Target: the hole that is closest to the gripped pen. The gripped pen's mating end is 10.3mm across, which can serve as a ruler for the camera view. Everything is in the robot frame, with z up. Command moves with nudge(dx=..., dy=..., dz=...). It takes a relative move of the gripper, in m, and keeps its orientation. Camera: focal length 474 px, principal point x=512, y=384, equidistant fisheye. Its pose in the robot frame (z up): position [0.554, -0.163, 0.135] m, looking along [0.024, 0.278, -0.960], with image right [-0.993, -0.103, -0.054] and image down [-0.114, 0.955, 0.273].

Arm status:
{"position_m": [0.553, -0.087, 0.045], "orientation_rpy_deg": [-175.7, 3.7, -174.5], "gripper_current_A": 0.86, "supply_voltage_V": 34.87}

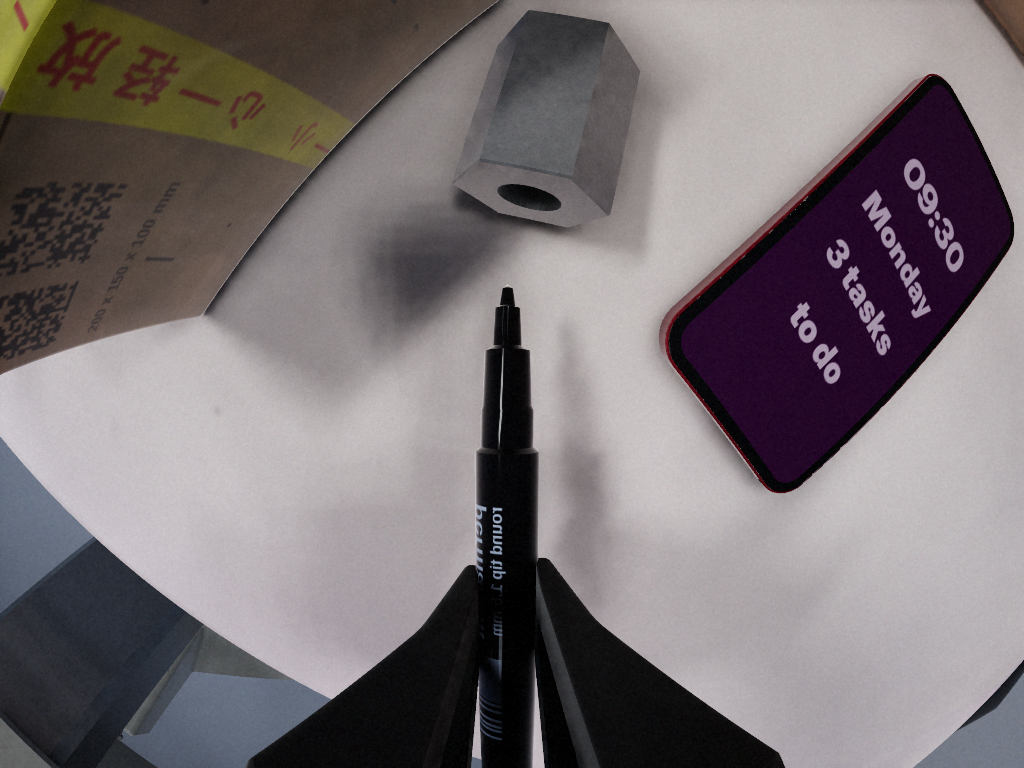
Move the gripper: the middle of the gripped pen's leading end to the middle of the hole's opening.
nudge(dx=-0.003, dy=-0.020, dz=-0.001)
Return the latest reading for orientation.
[-175.7, 3.7, -174.5]
